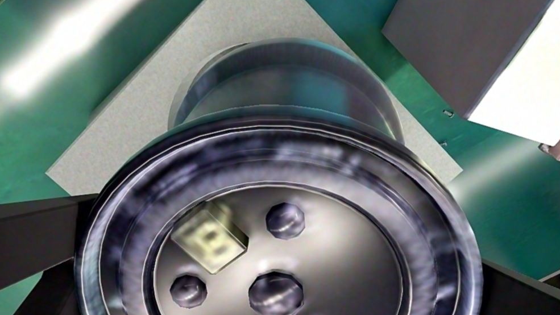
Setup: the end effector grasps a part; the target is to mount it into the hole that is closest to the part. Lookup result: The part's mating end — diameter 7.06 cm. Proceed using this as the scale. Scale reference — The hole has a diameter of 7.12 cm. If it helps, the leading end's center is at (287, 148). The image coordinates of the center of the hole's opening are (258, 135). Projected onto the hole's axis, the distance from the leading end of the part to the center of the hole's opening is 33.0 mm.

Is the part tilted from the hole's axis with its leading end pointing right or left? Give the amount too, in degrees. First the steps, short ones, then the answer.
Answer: Leading end at (287, 148)
50 mm back along its center line: (280, 236)
If it were straight, that would be at (289, 201)
The difference has a component of 8.2 px left
At about 4.58 px/mm, that's 8.2 / 4.58 = 1.8 mm
Its rear end leans asin(1.8 / 50) = 2° that way, so its leading end points right
So: Right, 2°

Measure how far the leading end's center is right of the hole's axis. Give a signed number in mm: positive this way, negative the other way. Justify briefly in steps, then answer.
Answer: Leading end at (287, 148), hole at (258, 135)
Gap along the axis ≈ 33.0 mm
Pushed straight in, it lands at (287, 128)
Its miss has a component of 29.0 px right
Scale that way ≈ 2.54 px/mm
Offset = 29.0 / 2.54 = 11.4 mm
So: 11.4

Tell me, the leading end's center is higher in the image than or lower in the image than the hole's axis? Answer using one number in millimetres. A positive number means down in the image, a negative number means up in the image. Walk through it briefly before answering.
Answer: Leading end at (287, 148), hole at (258, 135)
Gap along the axis ≈ 33.0 mm
Pushed straight in, it lands at (287, 128)
Its miss has a component of 6.8 px up in the image
Scale that way ≈ 2.5 px/mm
Offset = 6.8 / 2.5 = 2.7 mm
So: -2.7

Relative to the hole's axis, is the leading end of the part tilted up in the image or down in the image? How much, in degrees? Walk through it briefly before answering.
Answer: Leading end at (287, 148)
50 mm back along its center line: (280, 236)
If it were straight, that would be at (289, 201)
The difference has a component of 36.4 px down in the image
At about 4.28 px/mm, that's 36.4 / 4.28 = 8.5 mm
Its rear end leans asin(8.5 / 50) = 10° that way, so its leading end points up in the image
So: Up, 10°

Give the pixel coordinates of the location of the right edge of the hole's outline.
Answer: (348, 135)

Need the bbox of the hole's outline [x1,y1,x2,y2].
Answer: [168, 42, 348, 219]

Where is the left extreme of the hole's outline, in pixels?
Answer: (167, 135)

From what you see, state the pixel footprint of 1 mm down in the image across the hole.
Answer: 2.5

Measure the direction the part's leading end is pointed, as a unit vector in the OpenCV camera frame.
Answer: [0.04, -0.40, 0.91]

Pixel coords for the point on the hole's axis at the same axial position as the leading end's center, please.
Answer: (252, 156)
